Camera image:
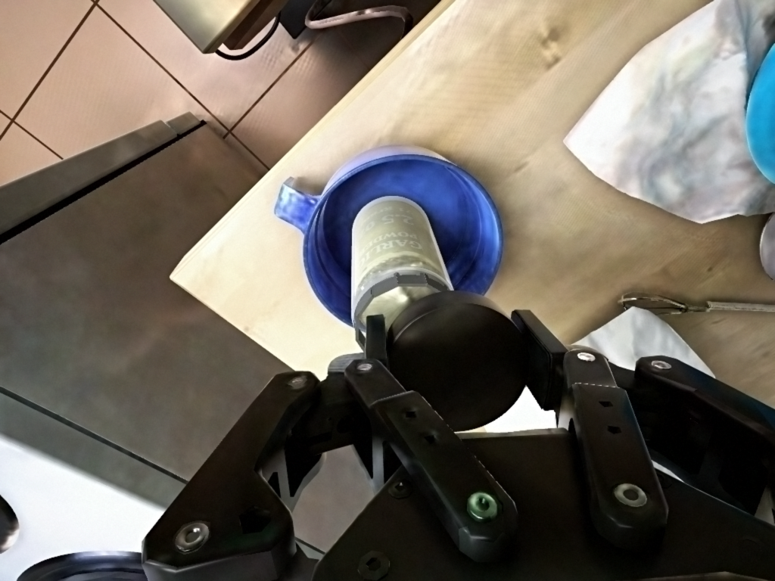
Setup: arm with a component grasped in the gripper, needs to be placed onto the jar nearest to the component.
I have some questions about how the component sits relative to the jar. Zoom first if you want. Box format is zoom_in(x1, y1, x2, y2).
zoom_in(310, 150, 590, 430)
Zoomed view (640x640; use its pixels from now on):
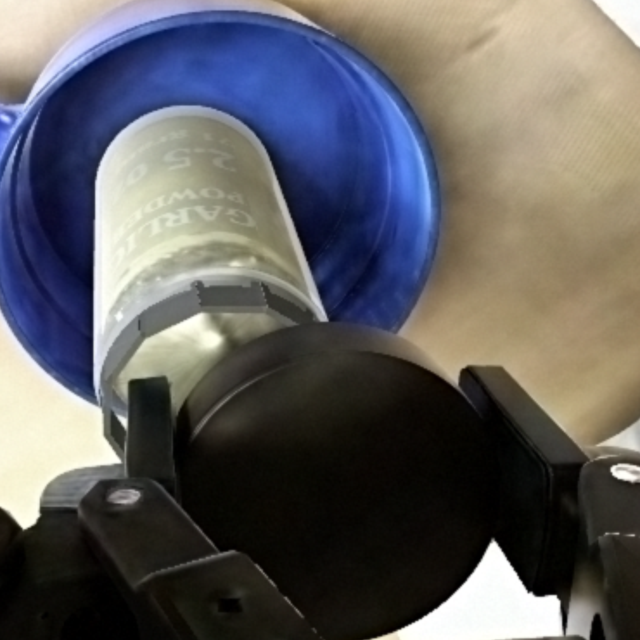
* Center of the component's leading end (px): (321, 466)
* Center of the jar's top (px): (223, 410)
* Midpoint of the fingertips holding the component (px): (307, 418)
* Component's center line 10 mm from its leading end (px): (334, 496)
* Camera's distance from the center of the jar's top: 18.5 cm
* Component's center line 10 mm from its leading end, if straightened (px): (334, 506)
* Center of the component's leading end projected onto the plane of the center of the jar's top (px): (295, 385)
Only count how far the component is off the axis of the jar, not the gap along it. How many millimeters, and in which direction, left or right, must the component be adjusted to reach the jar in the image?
14.2 mm, left
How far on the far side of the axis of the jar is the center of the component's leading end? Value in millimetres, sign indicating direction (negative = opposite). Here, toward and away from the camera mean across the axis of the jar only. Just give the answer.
-1.5
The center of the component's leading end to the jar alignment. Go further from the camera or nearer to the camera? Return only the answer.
Further
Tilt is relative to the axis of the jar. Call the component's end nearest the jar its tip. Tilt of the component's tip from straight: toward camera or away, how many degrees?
Away, 11°
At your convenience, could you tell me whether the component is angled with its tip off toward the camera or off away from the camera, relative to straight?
Away
